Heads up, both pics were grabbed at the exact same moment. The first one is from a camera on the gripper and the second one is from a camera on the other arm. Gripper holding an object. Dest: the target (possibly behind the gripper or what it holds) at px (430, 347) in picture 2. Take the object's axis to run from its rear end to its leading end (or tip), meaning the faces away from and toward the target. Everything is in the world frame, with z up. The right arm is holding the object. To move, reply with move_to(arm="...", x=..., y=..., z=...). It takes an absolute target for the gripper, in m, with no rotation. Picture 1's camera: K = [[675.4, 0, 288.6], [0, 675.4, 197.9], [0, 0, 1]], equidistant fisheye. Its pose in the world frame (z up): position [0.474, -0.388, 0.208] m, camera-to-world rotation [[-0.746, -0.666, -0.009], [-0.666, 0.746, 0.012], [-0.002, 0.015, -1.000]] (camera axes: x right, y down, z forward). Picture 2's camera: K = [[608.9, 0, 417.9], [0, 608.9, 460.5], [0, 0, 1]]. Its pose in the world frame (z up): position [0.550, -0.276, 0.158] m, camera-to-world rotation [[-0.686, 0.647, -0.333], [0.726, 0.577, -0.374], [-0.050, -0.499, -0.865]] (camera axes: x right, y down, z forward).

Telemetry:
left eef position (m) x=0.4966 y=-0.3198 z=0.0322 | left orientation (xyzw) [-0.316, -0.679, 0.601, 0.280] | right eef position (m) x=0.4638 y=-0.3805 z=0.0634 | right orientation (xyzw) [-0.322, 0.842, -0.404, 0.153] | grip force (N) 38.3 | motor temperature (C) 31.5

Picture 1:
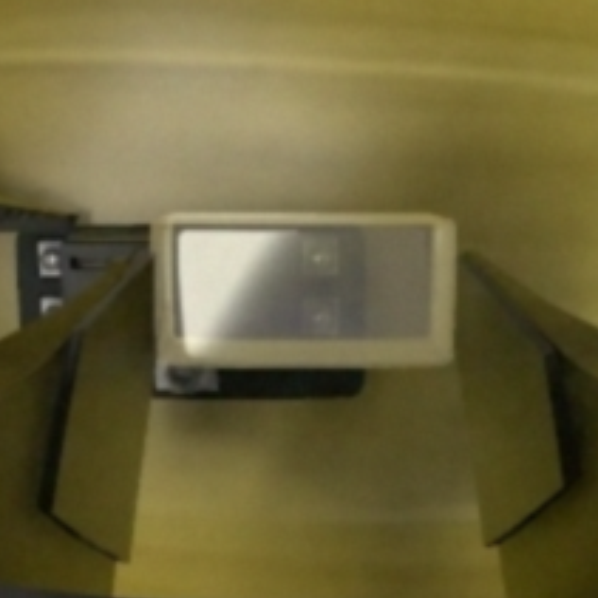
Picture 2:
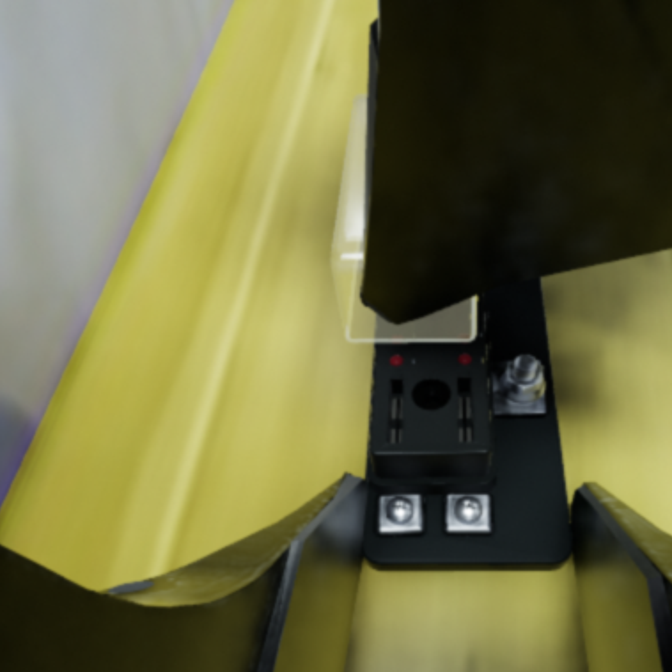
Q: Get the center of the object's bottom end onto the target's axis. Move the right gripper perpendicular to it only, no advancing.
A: move_to(arm="right", x=0.4849, y=-0.3551, z=0.0634)
